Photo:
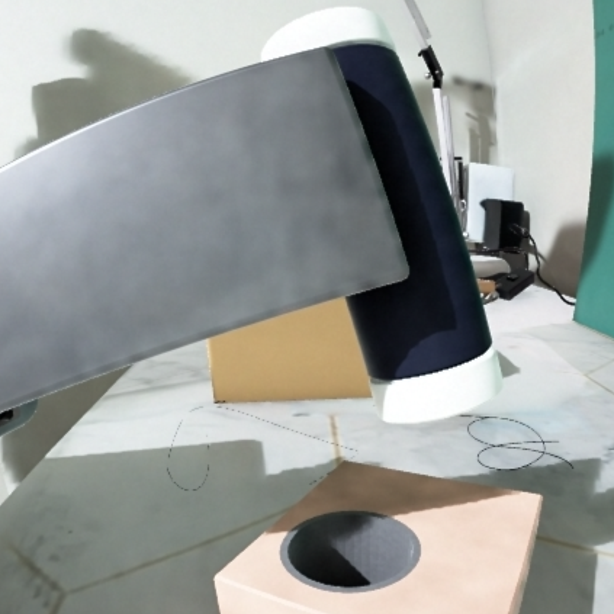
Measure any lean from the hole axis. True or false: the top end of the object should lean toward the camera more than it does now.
True
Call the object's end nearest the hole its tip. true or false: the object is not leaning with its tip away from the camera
true
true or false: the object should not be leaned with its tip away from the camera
false
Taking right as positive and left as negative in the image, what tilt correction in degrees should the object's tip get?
-15°
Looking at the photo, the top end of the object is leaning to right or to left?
left
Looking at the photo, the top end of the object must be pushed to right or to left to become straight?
right
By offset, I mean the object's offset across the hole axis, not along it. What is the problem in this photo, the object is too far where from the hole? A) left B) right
B
